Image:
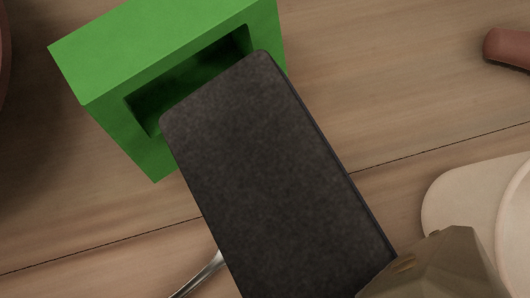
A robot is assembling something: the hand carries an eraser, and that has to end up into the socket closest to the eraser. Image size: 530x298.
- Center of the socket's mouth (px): x=196, y=83
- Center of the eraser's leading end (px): x=221, y=90
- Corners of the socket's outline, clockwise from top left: x=120, y=99, x=246, y=21, x=258, y=70, x=150, y=139
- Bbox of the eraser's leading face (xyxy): [156, 44, 279, 129]
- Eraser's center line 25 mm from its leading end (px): x=249, y=141
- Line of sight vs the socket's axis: 54°
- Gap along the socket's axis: 6 mm
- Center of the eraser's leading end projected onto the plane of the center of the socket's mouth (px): x=213, y=81
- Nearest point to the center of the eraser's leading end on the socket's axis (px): x=203, y=93
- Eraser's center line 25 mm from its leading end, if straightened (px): x=255, y=133
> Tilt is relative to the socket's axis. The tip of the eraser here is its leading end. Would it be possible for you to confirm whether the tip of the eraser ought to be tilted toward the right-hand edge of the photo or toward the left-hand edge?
It ought to be tilted toward the left-hand edge.
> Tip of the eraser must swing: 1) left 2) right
1
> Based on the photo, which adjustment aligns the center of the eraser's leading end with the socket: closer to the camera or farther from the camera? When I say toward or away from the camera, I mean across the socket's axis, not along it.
Closer
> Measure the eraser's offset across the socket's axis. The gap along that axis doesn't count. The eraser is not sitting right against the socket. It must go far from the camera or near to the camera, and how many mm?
Near to the camera, by 6 mm.
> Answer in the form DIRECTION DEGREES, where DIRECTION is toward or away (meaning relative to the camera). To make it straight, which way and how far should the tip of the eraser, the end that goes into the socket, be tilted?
away 7
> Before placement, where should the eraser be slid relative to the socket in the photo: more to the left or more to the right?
It should be slid more to the left.
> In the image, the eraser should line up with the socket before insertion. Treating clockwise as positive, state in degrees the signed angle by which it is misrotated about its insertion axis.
-16°
